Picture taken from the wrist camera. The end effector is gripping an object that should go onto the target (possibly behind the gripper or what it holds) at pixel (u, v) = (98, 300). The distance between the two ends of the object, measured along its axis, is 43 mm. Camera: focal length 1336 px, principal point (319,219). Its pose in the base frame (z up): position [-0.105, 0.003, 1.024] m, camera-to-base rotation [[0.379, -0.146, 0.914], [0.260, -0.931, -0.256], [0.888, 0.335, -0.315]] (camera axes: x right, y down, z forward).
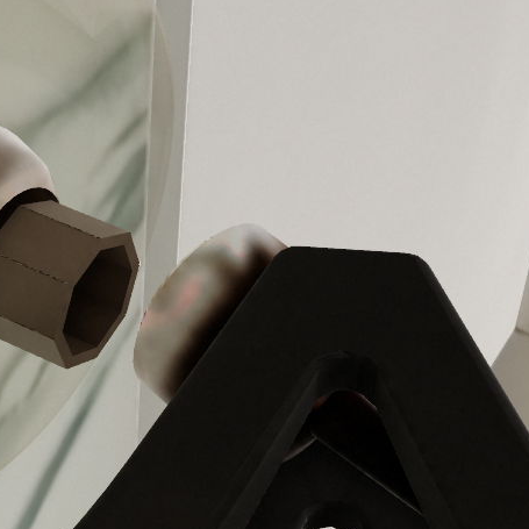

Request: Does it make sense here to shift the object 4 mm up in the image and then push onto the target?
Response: No. That move goes the wrong way. Tilt the object's rear end 15° up in the image and 6° farther from the camera, pivoting on its leading end. Move the object 4 mm down in the image. Then push it straight on.
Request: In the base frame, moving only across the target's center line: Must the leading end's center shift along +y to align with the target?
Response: no
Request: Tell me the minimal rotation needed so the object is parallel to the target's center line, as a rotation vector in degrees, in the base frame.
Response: [-12, 11, 0]
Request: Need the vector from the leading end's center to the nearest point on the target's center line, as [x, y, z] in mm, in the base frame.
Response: [-2.0, -3.5, 0.0]
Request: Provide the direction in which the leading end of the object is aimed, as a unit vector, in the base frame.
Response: [0.18, 0.21, -0.96]
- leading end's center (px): (197,299)
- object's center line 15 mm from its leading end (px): (301,385)
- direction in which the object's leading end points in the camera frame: [-0.73, -0.54, 0.42]
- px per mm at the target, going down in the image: 9.5
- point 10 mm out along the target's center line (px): (179,334)
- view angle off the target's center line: 64°
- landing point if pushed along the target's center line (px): (115,266)
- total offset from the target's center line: 4 mm
